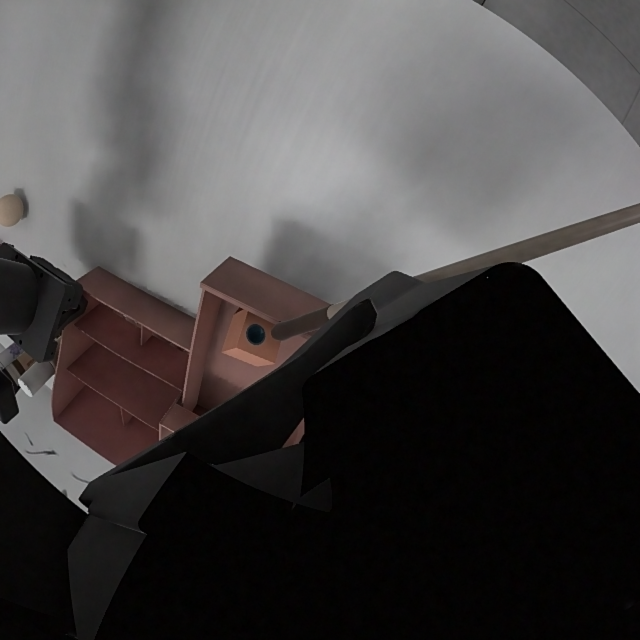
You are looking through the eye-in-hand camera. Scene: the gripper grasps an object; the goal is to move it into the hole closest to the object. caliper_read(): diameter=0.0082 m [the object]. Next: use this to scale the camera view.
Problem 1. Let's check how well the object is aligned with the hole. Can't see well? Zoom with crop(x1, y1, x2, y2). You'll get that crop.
crop(240, 270, 350, 380)
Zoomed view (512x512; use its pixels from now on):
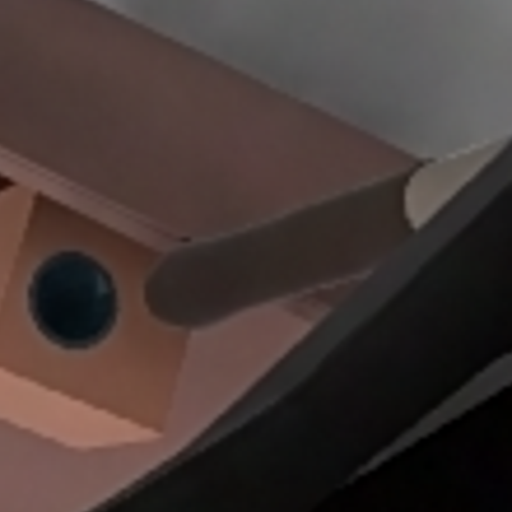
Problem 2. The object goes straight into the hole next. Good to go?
Not yet. Swing the object's back end 5° further from the camera, pivoting on its leading end. Shift the object 2.5 mm toward the top of the picture and 2.8 mm further from the camera. Then slide it straight in.
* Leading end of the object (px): (175, 293)
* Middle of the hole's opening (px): (74, 300)
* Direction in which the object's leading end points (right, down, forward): [-0.53, 0.17, 0.83]
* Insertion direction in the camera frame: [-0.60, 0.18, 0.78]
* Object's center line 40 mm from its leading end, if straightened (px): (435, 212)
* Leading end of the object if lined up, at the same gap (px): (190, 260)
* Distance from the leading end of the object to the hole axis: 3.8 mm
